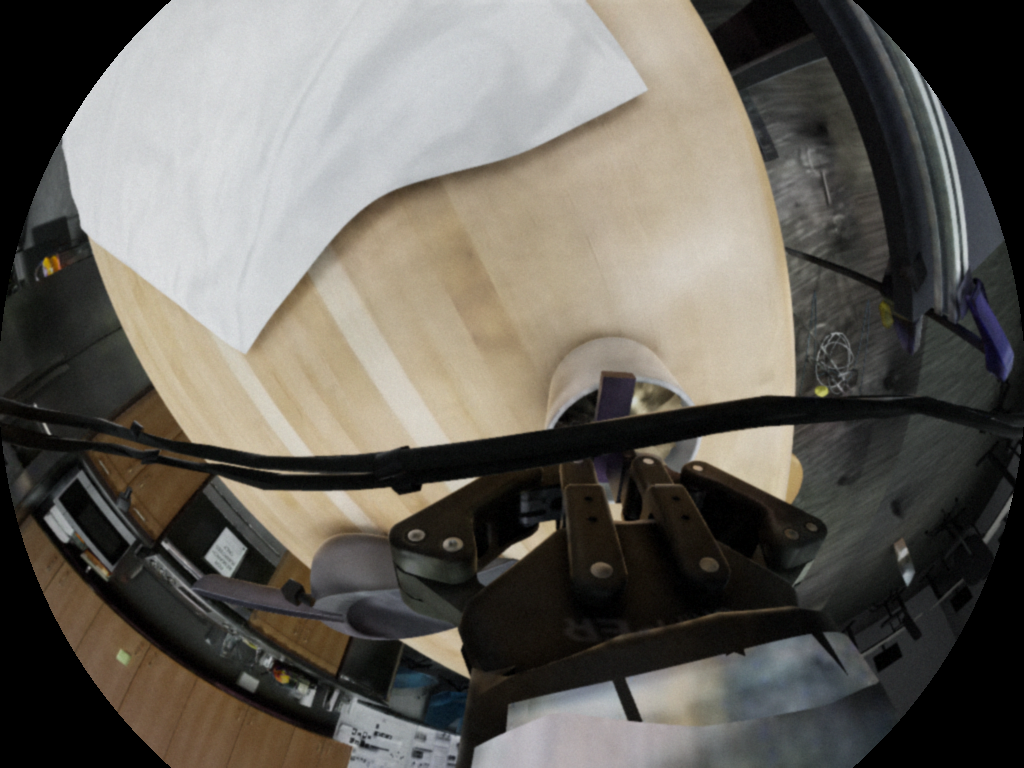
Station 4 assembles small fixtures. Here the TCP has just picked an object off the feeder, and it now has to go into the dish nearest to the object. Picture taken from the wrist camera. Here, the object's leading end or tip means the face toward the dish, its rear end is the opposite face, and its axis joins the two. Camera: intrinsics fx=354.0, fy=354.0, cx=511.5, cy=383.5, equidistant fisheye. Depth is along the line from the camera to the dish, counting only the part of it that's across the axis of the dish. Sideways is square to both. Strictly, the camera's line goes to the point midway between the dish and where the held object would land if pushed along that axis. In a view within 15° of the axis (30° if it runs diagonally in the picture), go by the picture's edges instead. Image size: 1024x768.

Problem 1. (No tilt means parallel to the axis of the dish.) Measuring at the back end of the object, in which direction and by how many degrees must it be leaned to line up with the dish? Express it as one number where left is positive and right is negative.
+2.3°
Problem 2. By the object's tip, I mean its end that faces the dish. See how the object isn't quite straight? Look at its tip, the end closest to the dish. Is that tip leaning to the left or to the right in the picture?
Left
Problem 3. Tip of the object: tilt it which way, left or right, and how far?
2.3° to the right
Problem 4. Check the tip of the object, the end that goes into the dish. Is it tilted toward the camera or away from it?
Away from it
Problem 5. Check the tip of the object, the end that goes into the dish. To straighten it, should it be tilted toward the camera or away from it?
Toward the camera
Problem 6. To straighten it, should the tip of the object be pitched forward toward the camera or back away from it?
The tip should be pitched forward toward the camera.
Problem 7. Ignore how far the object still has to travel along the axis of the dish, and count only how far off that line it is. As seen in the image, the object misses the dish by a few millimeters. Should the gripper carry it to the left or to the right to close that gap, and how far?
To the right, 5.4 mm
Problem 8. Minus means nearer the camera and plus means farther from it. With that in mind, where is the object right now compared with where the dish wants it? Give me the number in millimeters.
-21.3 mm
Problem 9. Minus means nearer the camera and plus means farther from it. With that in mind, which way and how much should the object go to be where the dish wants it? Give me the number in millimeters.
+21.3 mm
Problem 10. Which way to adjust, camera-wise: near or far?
Far.
